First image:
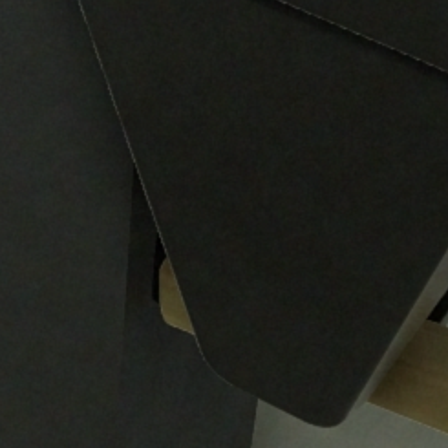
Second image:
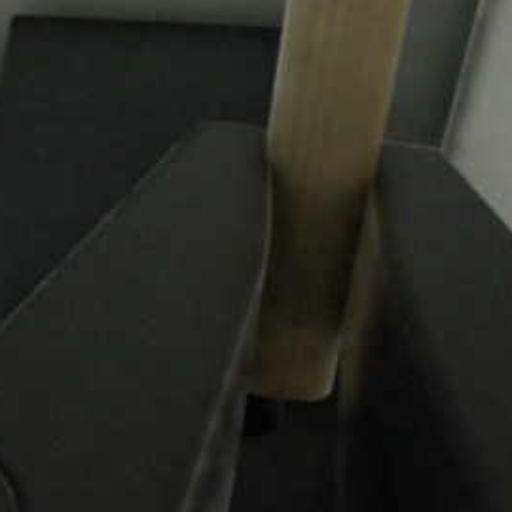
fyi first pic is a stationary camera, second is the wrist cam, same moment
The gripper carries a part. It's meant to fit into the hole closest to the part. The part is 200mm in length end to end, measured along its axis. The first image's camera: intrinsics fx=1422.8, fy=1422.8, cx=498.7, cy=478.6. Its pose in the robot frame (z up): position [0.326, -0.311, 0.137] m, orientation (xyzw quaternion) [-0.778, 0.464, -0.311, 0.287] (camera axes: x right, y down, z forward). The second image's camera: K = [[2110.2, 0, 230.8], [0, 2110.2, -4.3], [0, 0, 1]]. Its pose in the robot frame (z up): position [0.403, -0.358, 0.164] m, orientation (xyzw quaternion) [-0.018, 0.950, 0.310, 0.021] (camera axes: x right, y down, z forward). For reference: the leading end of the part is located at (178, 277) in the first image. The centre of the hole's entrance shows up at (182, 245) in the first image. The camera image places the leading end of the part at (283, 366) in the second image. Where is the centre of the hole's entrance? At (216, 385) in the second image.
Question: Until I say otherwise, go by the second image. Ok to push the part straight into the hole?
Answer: No. Tilt the part's tail end 4 degrees left and 7 degrees to the far side, pivoting on its leading end. Shift the part 4.0 mm left. Then slide it straight in.
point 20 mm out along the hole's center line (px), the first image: (419, 348)
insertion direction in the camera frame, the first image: [-0.90, -0.40, 0.16]
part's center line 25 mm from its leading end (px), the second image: (336, 65)
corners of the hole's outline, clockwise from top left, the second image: (155, 334), (285, 341), (280, 440), (143, 432)
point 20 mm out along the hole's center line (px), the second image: (222, 126)
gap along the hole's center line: 2.1 mm
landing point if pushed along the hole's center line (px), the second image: (282, 391)
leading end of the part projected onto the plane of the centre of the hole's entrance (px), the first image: (153, 266)

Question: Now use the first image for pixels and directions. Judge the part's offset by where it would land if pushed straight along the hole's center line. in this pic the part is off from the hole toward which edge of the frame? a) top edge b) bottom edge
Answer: b

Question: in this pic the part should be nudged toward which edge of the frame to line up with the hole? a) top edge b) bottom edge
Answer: a

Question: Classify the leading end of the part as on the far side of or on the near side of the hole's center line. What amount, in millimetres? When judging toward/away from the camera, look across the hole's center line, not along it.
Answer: near side, 3.2 mm
